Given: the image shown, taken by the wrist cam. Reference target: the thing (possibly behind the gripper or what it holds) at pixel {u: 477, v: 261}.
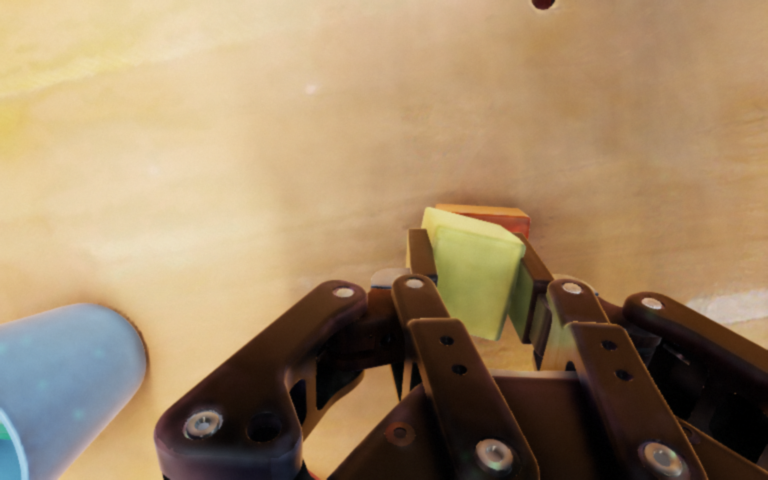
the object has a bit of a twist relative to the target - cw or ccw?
cw
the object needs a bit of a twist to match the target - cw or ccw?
ccw
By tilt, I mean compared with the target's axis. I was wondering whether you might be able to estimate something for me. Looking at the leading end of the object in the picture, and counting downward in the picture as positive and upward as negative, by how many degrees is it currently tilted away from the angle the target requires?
-4°
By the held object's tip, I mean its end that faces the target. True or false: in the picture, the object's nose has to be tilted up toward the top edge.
False
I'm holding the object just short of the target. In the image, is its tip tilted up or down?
Up
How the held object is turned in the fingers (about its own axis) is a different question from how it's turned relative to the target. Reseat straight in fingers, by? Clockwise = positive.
-8°
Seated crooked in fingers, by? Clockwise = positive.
+8°
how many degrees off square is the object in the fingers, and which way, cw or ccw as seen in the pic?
8° cw
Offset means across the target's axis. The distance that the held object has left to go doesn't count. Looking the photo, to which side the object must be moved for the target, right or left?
Right
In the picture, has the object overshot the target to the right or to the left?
It has overshot to the left.
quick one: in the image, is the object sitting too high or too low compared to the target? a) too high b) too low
a
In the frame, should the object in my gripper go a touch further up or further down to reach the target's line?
down
